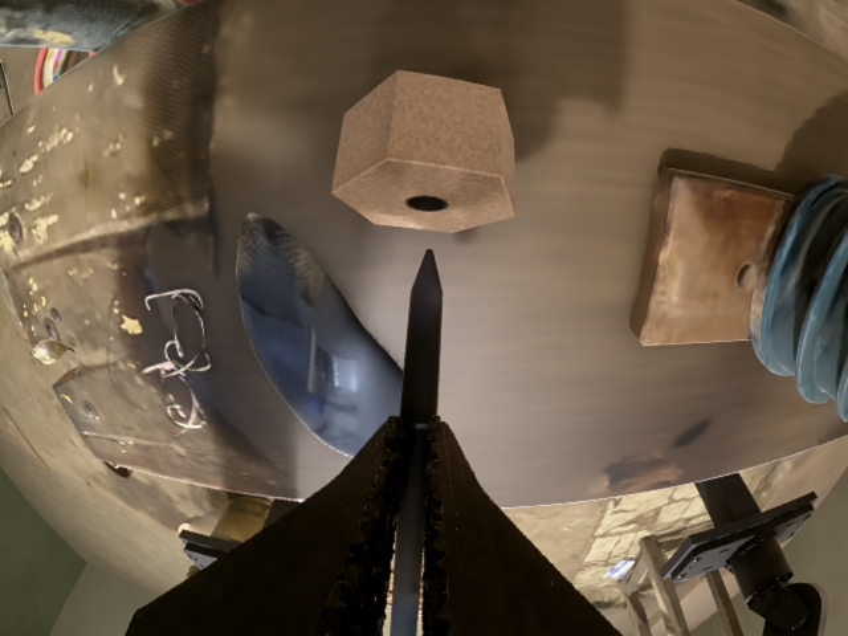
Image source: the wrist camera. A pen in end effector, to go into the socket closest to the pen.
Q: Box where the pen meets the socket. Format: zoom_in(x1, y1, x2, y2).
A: zoom_in(340, 170, 580, 410)
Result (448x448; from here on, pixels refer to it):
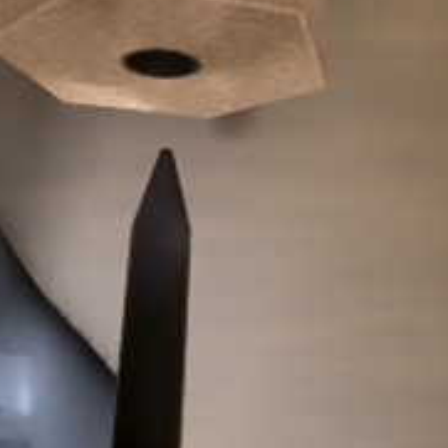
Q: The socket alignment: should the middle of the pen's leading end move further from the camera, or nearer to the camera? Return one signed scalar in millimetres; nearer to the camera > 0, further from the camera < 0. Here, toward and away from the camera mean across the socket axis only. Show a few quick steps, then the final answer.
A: Leading end at [166, 150], socket at [161, 64]
Gap along the axis ≈ 14.0 mm
Pushed straight in, it lands at [171, 65]
Its miss has a component of 0.5 px further from the camera
Scale that way ≈ 2.38 px/mm
Offset = 0.5 / 2.38 = 0.2 mm
So: 0.2
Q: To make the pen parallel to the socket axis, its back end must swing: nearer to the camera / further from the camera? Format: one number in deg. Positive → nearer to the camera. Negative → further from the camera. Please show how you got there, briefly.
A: If it were straight, the pen would be seen about 75° from end-on
It's seen about 66° from end-on
Its back end leans 75 - 66 = 9° nearer to the camera, so its leading end points further from the camera
So: -9
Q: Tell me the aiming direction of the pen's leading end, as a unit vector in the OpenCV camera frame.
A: [0.07, -0.97, 0.24]
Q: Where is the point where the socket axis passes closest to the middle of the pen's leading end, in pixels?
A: [155, 149]
